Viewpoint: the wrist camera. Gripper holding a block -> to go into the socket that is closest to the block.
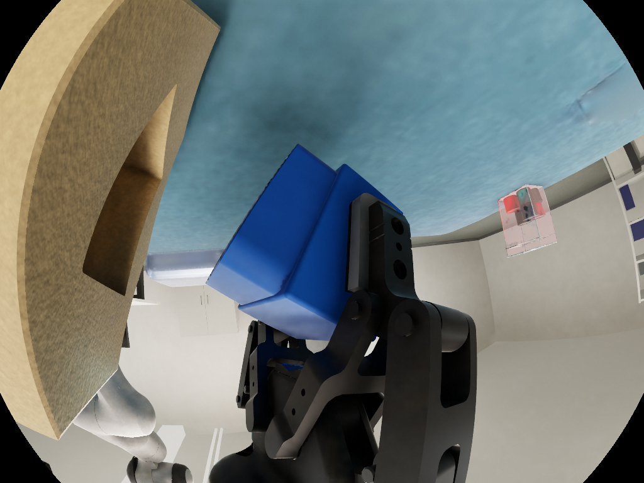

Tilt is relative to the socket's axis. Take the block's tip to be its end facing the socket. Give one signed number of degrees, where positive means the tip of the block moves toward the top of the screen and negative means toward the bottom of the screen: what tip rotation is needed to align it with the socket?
-15
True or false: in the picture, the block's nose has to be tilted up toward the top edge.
False
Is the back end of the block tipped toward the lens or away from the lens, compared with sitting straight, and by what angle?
Toward the lens, 11°
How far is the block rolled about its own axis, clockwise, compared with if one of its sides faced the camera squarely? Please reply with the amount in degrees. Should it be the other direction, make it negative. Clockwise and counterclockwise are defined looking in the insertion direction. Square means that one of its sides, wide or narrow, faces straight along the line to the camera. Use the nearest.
28
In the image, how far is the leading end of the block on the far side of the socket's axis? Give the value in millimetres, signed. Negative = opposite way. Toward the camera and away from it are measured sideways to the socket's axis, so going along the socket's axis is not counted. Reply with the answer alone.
6.6
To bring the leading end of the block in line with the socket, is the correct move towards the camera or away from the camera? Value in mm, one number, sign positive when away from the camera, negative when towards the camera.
-6.6
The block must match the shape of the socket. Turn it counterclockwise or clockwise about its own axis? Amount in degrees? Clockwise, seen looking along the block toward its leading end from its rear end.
0 degrees
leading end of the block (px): x=245, y=216
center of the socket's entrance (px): x=136, y=203
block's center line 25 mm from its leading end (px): x=292, y=247
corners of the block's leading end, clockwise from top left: x=303, y=136, x=203, y=286, x=222, y=255, x=256, y=199
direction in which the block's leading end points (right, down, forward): [-0.78, -0.53, -0.32]
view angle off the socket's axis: 77 degrees
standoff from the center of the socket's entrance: 45.5 mm
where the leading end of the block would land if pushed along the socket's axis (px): x=146, y=183
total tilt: 19 degrees
